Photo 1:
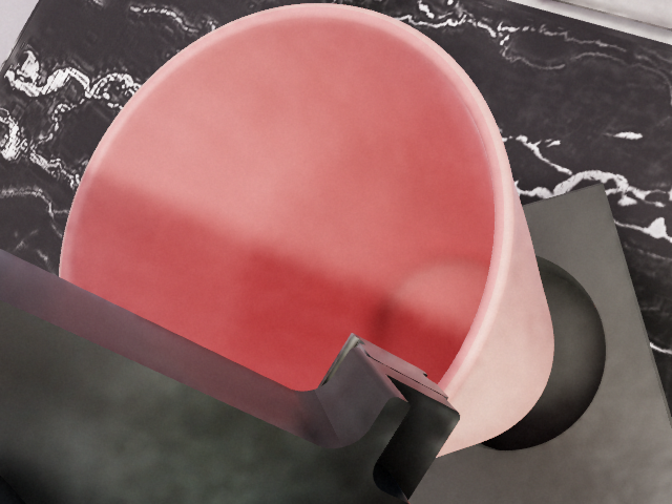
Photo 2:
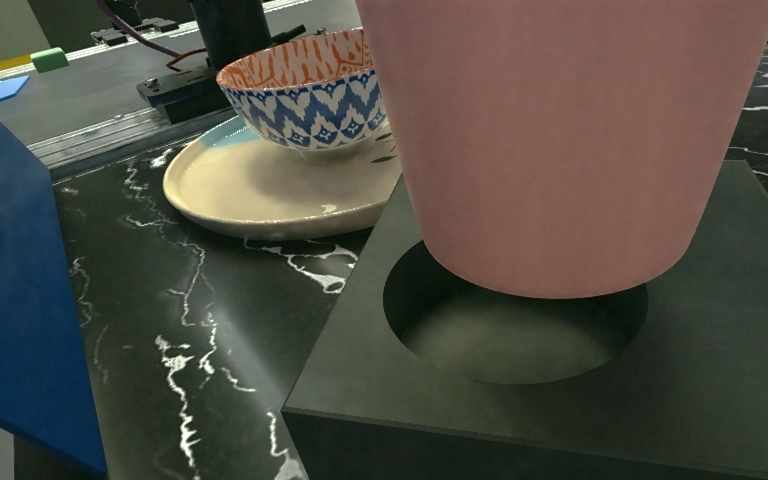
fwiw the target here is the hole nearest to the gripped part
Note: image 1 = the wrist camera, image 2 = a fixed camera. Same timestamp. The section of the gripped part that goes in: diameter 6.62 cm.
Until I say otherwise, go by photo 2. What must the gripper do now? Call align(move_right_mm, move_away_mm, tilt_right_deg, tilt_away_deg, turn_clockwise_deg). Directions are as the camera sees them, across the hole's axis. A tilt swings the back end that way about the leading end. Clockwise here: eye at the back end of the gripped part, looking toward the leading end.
align(-9.7, 0.1, 0, 0, 0)
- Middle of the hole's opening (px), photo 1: (500, 347)
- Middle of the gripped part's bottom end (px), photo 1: (457, 346)
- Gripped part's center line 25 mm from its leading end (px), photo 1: (434, 333)
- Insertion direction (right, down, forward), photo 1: [0.40, 0.26, 0.88]
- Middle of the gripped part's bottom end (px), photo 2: (546, 218)
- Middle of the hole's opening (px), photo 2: (507, 283)
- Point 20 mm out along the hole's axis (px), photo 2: (504, 219)
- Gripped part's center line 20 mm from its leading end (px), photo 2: (547, 140)
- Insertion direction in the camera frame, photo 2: [0.16, 0.82, 0.55]
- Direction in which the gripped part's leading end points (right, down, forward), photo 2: [0.16, 0.82, 0.54]
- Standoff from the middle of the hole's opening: 20.3 mm
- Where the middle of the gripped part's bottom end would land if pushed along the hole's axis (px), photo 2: (545, 284)
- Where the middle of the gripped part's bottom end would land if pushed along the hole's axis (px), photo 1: (473, 354)
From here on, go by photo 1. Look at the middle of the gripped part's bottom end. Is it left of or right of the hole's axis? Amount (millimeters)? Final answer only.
9.5 mm left
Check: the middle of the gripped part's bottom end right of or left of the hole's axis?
Left
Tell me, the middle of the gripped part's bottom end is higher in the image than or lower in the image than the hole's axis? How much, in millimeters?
1.9 mm lower
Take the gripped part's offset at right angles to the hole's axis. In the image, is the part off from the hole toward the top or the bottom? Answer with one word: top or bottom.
bottom
